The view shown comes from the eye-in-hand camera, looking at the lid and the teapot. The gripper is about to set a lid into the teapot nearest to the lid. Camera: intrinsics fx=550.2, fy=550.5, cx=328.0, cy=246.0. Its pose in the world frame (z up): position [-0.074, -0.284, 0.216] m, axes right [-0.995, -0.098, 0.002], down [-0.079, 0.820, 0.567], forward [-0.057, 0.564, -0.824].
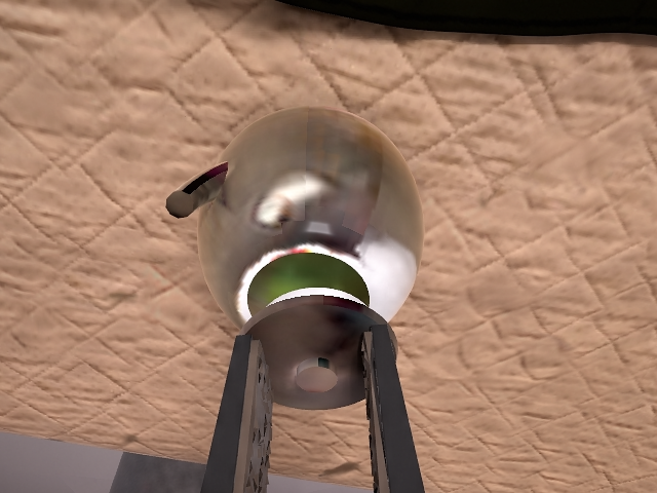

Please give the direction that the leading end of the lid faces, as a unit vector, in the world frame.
[0.02, -0.06, -1.00]
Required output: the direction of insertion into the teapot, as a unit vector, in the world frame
[0.00, 0.00, -1.00]
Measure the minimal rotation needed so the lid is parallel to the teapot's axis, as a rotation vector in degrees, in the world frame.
[3, 1, 0]
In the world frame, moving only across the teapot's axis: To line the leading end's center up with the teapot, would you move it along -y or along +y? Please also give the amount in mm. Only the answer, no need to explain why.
+y, 3.6 mm
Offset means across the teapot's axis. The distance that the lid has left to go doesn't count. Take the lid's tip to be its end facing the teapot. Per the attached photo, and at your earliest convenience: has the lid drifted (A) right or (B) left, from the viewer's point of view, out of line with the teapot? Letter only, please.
A
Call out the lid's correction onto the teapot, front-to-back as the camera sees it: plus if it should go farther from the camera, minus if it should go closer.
+3.4 mm
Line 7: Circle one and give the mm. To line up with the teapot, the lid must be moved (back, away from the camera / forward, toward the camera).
Back, away from the camera, 3.4 mm
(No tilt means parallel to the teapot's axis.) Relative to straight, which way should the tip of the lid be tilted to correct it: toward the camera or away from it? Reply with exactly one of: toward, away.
away
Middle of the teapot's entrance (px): (308, 302)
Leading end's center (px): (316, 332)
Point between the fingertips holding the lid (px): (316, 364)
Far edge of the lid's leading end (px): (315, 371)
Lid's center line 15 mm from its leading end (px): (316, 372)
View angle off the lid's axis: 47°
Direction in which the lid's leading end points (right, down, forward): [-0.02, -0.61, 0.79]
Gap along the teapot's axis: 17.4 mm
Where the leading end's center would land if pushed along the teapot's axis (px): (317, 294)
